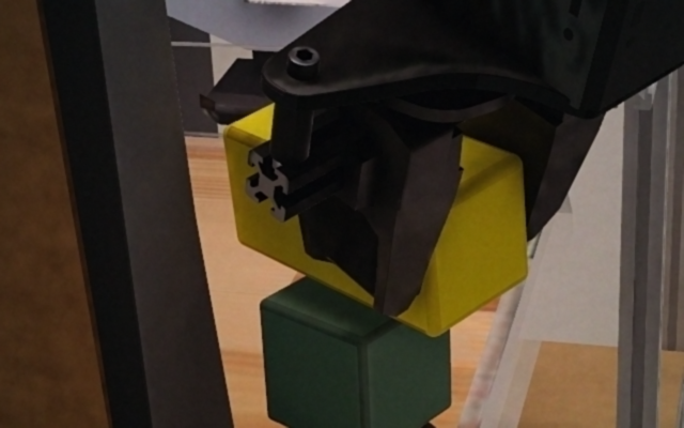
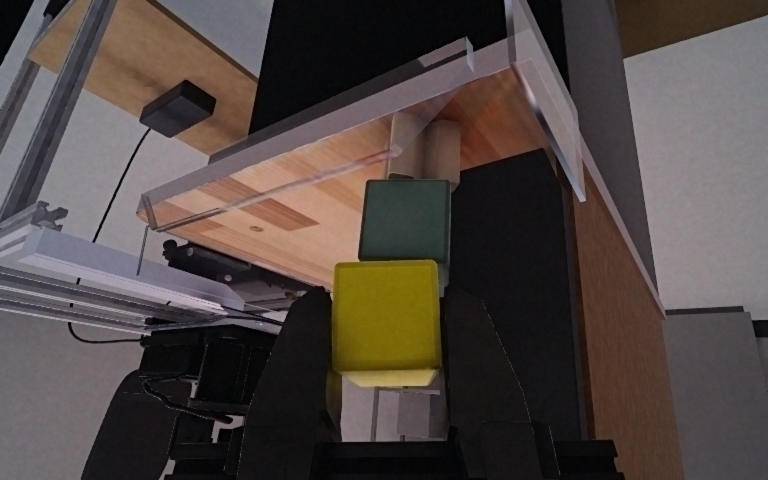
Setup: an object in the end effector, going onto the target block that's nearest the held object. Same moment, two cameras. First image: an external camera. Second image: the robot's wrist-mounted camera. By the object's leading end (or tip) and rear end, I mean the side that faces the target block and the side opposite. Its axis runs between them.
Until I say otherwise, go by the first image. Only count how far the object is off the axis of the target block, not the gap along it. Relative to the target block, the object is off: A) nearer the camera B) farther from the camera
B
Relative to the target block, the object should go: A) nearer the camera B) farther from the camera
A
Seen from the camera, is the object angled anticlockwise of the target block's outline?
No
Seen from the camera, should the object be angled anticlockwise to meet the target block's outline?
Yes
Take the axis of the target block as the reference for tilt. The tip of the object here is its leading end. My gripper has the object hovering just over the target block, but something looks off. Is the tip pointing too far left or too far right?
Too far right.
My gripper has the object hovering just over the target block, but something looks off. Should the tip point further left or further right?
Further left.
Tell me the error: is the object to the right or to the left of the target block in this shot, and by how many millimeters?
To the right, 5.4 millimeters
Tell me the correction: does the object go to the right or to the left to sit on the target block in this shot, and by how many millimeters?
To the left, 5.4 millimeters
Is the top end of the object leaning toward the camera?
Yes
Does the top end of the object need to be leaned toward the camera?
No
